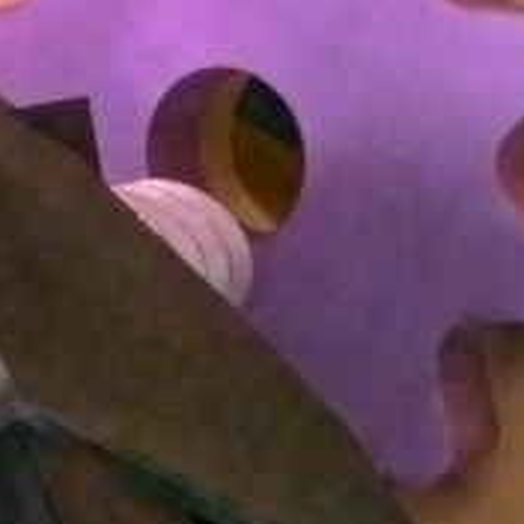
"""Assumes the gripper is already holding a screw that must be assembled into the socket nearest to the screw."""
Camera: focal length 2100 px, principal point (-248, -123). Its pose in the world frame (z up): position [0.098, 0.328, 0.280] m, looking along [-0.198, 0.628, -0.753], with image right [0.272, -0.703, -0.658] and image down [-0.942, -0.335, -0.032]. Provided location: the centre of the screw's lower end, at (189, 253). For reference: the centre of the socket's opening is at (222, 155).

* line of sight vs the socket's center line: 29.0°
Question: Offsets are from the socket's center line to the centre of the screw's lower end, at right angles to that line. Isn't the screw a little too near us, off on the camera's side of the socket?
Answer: No
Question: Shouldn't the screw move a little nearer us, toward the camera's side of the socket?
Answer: Yes
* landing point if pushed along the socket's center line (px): (194, 252)
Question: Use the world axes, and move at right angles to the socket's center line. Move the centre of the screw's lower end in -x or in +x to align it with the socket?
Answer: +x
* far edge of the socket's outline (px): (146, 170)
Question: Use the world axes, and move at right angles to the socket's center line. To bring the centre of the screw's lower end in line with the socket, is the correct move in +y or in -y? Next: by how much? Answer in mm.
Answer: +y, 0.5 mm
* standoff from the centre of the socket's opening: 0.8 mm
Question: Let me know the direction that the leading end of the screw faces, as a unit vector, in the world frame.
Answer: [-0.03, 0.04, -1.00]
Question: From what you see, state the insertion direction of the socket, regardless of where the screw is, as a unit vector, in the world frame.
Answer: [0.00, 0.00, -1.00]
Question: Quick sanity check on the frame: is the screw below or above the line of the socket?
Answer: Below
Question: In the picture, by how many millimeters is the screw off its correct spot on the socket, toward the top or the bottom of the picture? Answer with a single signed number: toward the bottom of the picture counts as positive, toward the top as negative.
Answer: +6.7 mm
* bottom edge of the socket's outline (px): (240, 244)
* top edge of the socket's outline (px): (203, 68)
